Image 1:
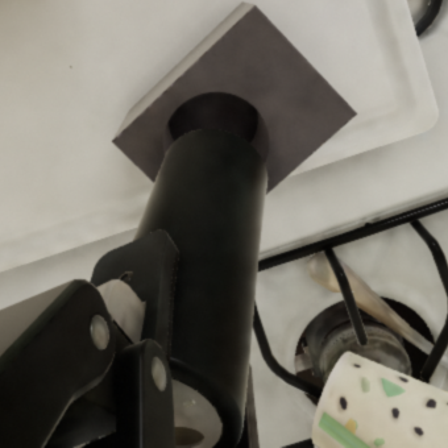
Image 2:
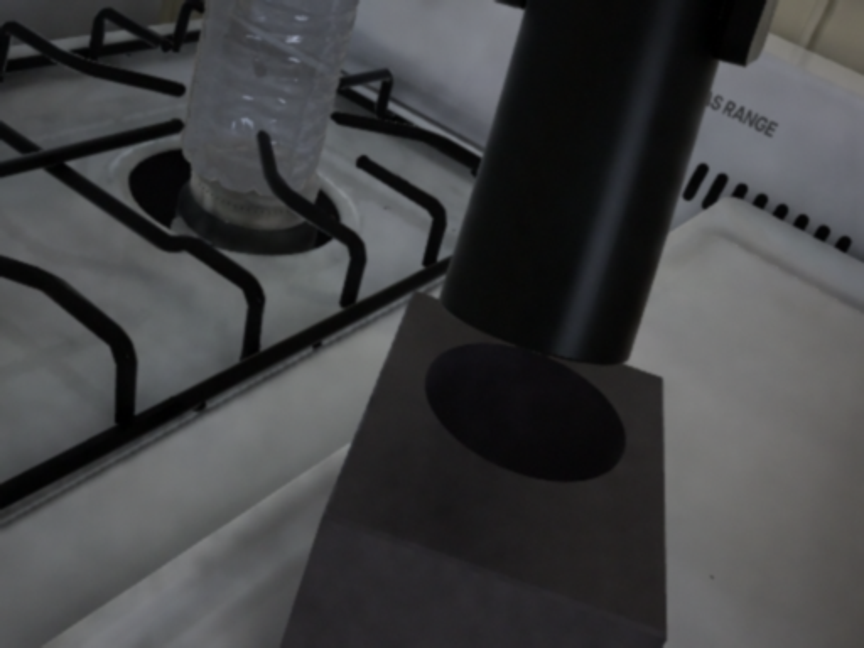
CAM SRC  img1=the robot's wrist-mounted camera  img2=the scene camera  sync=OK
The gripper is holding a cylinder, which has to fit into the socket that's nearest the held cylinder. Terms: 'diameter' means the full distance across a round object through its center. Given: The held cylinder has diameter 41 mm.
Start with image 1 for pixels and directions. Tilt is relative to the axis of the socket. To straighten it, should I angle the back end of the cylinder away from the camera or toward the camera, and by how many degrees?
Toward the camera, 13.7 degrees
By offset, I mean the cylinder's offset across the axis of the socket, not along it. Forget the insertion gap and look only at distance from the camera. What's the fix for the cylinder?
Move it toward the camera.
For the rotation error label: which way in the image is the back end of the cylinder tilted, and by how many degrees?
Left, 12.0°
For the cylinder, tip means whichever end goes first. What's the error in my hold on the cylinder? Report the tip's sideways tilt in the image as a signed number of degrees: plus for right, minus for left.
12.0°
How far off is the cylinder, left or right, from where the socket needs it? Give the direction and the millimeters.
2.0 mm left
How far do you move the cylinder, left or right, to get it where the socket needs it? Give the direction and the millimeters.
2.0 mm right
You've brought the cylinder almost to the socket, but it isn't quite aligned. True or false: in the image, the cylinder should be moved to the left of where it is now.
False
